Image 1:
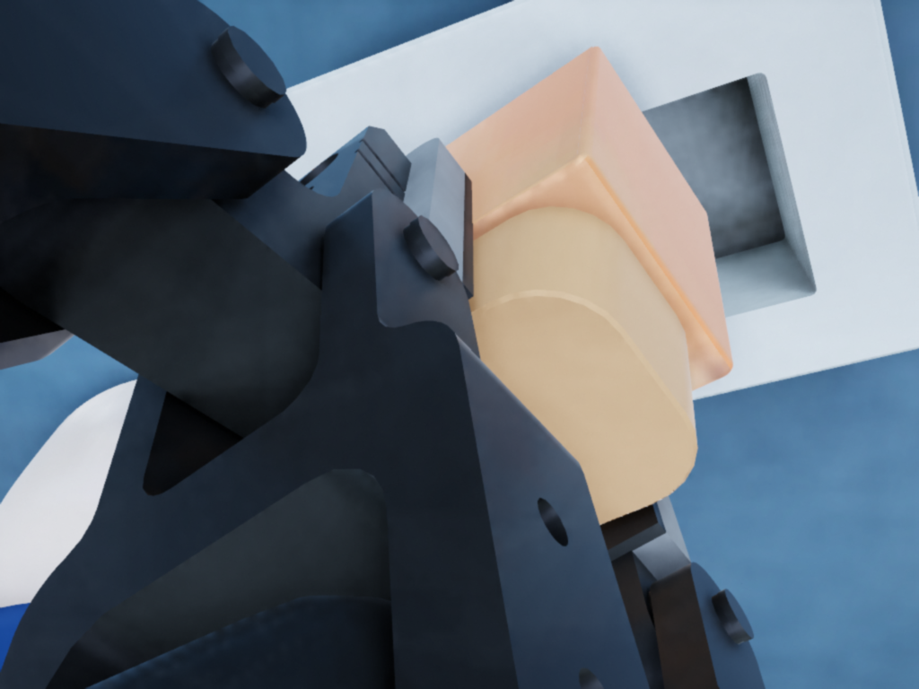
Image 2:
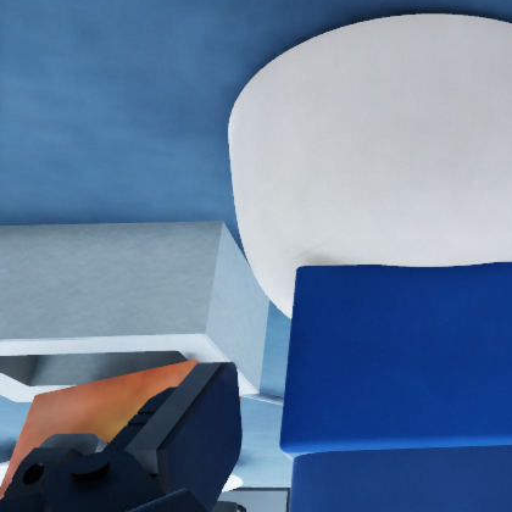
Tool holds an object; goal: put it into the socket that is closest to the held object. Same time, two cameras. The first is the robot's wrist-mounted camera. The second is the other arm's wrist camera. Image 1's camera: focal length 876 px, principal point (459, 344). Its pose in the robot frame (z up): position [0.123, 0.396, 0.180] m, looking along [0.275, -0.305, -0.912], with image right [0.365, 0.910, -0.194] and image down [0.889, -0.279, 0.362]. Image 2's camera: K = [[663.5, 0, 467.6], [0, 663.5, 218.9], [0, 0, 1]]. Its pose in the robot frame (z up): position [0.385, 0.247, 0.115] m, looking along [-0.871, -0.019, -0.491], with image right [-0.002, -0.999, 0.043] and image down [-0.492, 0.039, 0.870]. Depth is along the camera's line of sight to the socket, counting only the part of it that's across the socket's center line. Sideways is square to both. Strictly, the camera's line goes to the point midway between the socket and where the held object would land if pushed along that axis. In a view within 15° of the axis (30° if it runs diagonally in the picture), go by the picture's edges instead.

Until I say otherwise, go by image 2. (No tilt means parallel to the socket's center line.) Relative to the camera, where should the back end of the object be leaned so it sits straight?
Away from the camera
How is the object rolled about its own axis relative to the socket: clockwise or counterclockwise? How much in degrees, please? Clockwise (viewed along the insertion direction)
counterclockwise, 15.2°
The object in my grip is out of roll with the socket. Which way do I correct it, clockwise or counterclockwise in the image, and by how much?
Clockwise, by 15.2°.
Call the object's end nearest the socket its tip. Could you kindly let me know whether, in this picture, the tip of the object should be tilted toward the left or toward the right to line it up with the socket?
The tip should be tilted toward the left.
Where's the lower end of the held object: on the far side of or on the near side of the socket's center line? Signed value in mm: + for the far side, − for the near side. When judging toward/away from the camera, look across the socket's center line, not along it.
1
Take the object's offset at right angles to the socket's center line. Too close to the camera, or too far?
Too far.
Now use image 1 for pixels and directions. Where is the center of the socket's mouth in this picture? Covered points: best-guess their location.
(580, 248)
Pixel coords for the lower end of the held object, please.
(480, 240)
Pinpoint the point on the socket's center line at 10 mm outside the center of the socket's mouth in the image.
(575, 265)
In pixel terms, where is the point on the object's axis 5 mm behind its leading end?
(476, 255)
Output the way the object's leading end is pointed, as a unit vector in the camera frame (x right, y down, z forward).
[0.15, -0.56, 0.82]
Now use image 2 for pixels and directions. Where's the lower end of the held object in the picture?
(141, 396)
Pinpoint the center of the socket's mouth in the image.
(98, 369)
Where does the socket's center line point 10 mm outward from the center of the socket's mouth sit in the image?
(92, 397)
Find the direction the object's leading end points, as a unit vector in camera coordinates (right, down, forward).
[-0.09, -0.74, 0.66]
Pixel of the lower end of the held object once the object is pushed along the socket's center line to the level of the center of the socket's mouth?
(145, 374)
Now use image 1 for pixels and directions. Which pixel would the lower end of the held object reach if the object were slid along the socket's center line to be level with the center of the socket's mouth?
(488, 228)
